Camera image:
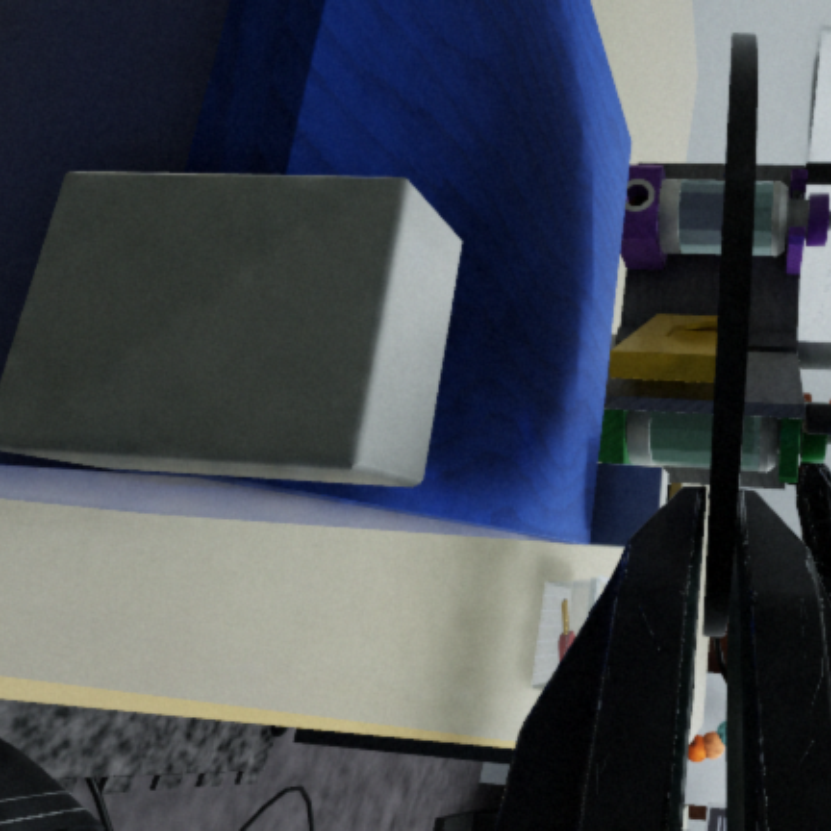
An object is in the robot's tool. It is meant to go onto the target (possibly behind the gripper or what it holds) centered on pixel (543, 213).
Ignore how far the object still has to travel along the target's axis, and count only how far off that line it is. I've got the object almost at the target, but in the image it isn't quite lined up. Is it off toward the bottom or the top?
bottom
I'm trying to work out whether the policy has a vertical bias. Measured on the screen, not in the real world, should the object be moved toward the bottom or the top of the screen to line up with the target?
Top
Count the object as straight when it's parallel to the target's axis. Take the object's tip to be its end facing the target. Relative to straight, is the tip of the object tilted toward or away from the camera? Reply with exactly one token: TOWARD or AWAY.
TOWARD
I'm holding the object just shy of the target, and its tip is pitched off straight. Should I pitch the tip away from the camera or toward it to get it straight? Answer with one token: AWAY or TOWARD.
AWAY
